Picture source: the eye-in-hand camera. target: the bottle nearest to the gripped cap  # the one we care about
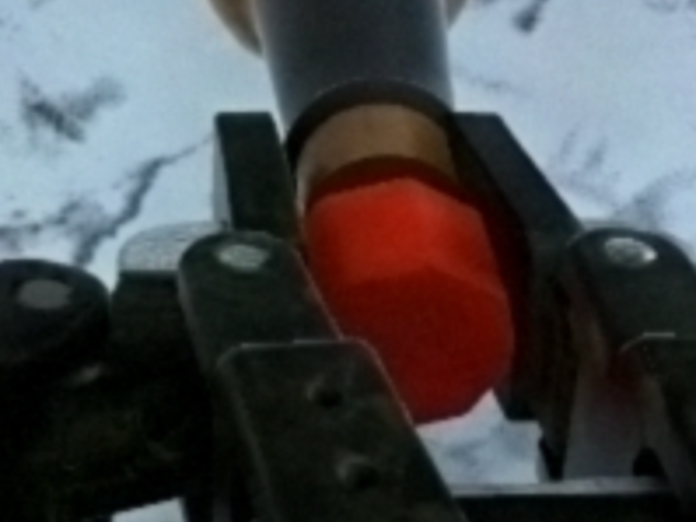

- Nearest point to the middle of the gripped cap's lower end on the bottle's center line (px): (393, 280)

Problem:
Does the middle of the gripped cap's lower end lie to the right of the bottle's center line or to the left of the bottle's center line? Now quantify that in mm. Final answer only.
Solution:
Left, 1.0 mm
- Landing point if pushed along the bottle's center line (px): (375, 213)

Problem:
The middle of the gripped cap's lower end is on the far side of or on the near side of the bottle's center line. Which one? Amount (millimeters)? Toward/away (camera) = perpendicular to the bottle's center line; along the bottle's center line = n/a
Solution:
Near side, 2.1 mm

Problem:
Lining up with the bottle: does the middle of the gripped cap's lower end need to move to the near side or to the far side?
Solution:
Far side
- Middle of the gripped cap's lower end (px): (382, 267)

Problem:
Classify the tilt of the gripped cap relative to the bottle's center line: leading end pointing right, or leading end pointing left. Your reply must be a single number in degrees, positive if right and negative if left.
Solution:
-5
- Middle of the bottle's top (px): (385, 226)

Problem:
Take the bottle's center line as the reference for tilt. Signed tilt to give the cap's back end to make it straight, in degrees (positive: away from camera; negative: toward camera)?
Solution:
-3°

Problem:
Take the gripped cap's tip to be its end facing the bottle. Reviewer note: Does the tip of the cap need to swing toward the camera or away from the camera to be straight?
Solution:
The tip needs to swing 3° away from the camera.
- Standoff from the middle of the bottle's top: 10.9 mm
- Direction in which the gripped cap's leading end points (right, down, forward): [-0.07, -0.54, 0.84]
